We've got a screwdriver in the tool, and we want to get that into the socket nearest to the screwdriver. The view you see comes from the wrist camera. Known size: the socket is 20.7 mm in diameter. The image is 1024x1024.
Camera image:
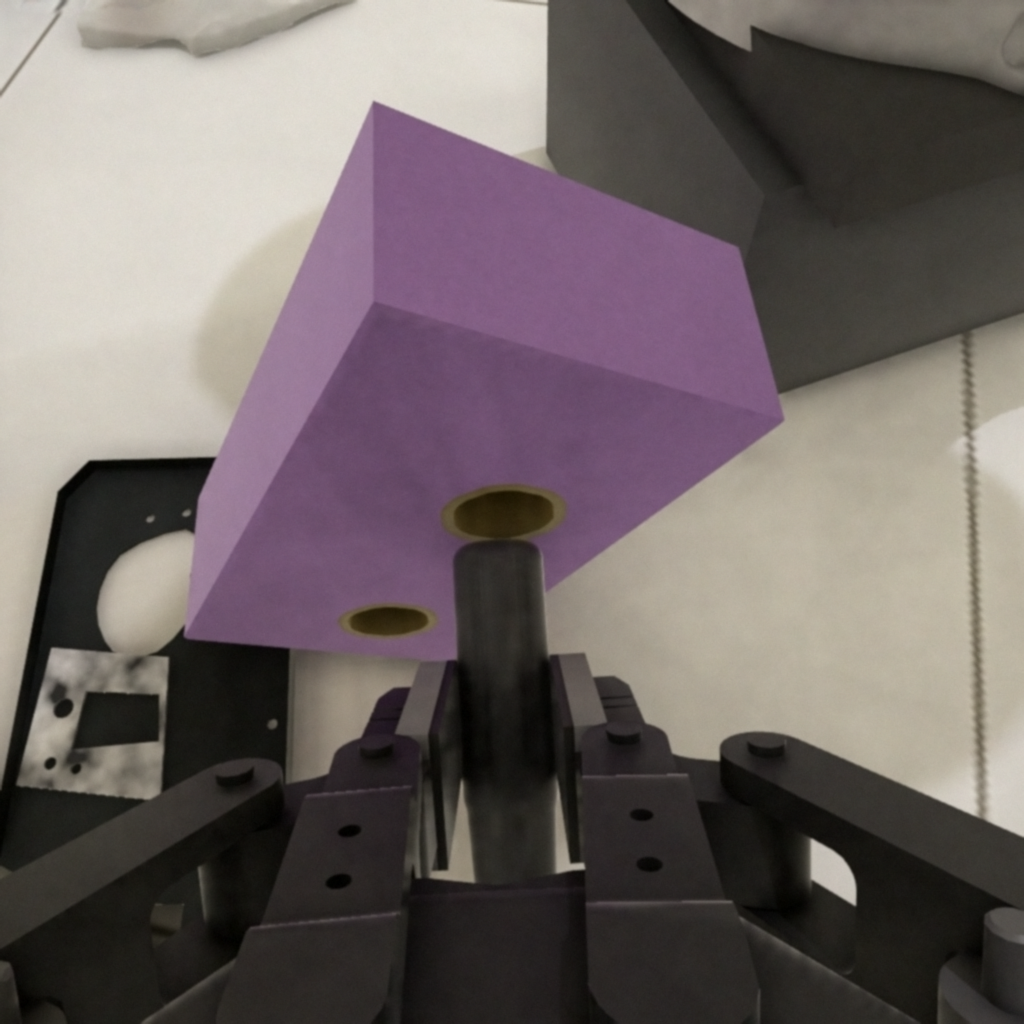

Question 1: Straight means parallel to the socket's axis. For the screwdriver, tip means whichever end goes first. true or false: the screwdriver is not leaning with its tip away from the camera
true
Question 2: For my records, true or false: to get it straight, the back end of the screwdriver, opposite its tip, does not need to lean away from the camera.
True
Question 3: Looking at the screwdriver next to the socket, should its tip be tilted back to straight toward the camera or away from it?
Its tip should be tilted back away from the camera.
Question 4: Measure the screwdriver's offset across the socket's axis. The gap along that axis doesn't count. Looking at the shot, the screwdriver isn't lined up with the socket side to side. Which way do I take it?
Right
